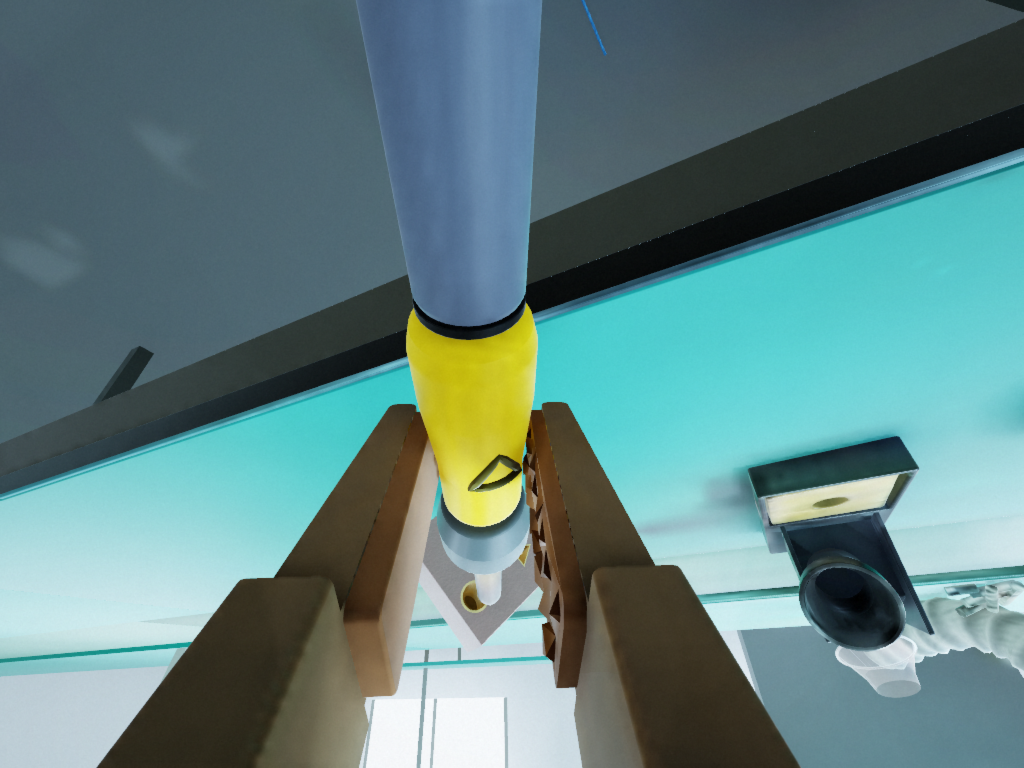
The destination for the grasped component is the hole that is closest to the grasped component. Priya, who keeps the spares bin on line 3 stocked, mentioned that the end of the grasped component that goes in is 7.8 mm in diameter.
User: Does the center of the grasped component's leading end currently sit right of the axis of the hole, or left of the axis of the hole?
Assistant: Right
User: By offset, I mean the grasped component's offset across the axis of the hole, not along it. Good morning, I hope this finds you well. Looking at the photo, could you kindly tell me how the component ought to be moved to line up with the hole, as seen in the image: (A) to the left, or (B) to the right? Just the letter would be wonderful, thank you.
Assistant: A
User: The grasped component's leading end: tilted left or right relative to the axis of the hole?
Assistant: Right
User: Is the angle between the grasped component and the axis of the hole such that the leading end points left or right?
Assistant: Right
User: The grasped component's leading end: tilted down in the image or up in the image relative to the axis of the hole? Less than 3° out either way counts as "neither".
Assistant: Down
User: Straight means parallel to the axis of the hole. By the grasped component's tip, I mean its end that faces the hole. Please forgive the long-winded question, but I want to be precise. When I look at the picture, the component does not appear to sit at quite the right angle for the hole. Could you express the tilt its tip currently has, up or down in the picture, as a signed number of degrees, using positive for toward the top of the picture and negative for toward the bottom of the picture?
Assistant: -4°
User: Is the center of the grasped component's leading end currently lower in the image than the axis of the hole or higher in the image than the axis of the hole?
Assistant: Lower
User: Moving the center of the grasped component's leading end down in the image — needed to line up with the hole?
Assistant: No
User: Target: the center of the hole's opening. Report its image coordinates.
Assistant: (475, 596)
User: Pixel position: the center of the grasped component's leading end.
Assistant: (490, 603)
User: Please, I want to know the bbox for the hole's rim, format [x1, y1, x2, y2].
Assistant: [462, 582, 487, 610]
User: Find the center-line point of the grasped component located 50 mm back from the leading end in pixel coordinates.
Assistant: (487, 558)
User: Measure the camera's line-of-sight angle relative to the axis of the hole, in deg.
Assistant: 11°
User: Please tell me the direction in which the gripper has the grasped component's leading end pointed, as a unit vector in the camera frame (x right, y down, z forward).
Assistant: [-0.03, 0.66, 0.75]
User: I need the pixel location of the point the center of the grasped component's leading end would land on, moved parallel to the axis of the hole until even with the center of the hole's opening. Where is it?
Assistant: (477, 615)
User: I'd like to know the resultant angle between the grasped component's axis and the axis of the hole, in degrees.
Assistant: 11°
